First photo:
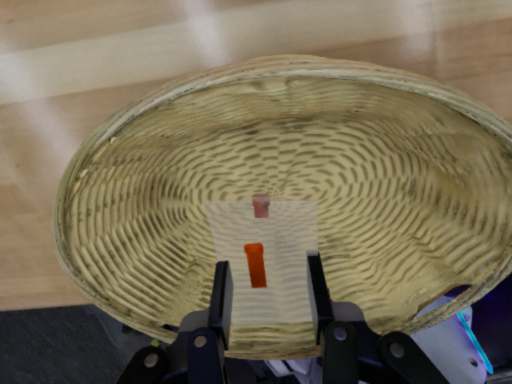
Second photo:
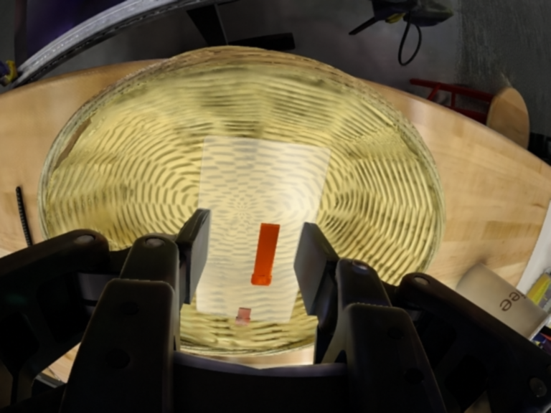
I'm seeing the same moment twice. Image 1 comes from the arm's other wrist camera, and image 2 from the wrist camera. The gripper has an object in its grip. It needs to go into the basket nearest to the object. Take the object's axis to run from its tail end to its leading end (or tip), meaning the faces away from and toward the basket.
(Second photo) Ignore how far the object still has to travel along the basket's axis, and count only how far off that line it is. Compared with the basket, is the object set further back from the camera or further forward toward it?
Further forward

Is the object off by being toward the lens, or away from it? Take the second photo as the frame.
Toward the lens, 11.1 mm.

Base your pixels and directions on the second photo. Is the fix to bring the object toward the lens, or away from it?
Away from the lens, 11.1 mm.

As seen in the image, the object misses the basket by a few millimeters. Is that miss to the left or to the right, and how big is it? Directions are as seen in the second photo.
To the right, 6.0 mm

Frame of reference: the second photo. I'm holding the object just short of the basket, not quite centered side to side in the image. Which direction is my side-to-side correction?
Leftward.

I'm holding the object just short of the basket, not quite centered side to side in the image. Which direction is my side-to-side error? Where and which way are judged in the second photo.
Rightward.

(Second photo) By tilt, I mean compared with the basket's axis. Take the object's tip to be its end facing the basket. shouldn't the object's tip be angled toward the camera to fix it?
yes
